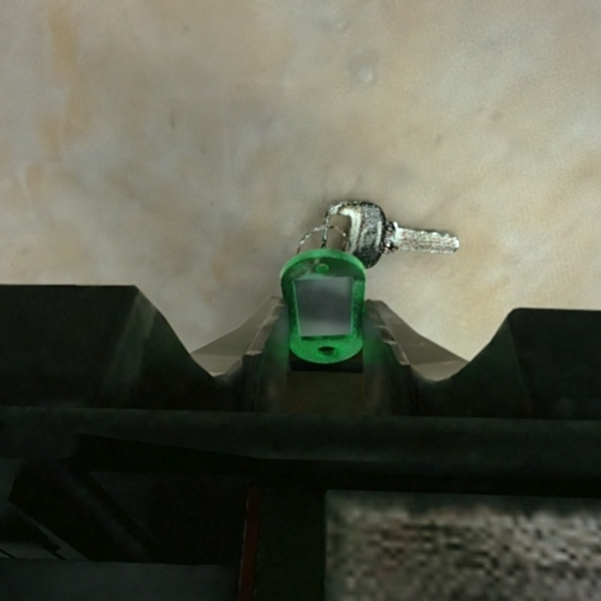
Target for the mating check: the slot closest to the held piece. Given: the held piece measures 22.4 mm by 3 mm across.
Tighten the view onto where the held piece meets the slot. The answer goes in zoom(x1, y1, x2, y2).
zoom(220, 240, 430, 450)
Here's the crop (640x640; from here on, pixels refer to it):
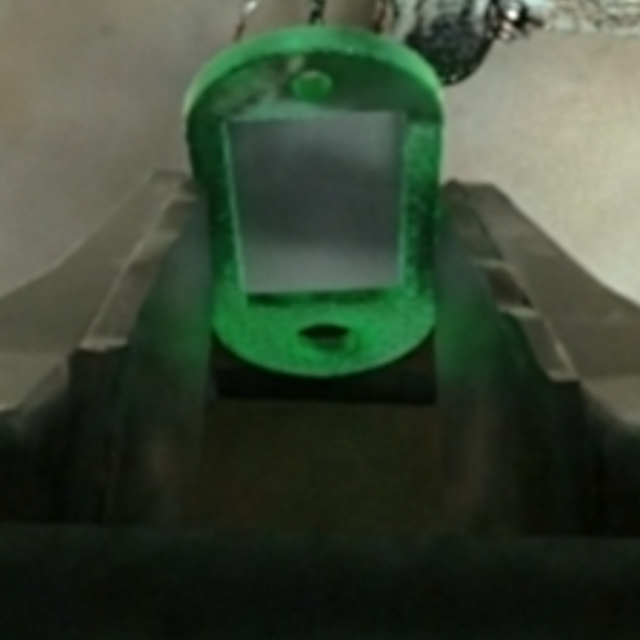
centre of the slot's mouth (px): [323, 384]
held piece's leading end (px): [326, 366]
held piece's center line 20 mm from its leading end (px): [320, 250]
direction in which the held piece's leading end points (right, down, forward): [0.06, 0.62, 0.78]
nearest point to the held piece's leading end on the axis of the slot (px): [322, 368]
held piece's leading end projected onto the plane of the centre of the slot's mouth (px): [327, 382]
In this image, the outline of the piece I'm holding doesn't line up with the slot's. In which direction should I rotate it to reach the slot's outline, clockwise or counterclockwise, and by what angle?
Clockwise, 6°.
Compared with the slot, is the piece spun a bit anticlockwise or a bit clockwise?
anticlockwise
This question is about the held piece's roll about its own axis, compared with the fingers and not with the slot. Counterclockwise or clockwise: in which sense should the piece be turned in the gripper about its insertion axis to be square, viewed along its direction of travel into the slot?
Clockwise
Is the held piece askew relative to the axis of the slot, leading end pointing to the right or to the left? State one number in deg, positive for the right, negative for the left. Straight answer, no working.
-1
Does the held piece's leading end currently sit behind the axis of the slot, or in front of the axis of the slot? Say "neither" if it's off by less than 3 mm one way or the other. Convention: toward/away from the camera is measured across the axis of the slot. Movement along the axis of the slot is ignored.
neither
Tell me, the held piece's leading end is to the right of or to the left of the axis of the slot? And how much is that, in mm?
0 mm
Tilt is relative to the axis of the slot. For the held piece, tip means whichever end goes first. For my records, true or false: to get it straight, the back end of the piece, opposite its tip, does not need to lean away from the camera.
False
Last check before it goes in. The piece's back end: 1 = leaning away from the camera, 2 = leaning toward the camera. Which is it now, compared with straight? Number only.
2
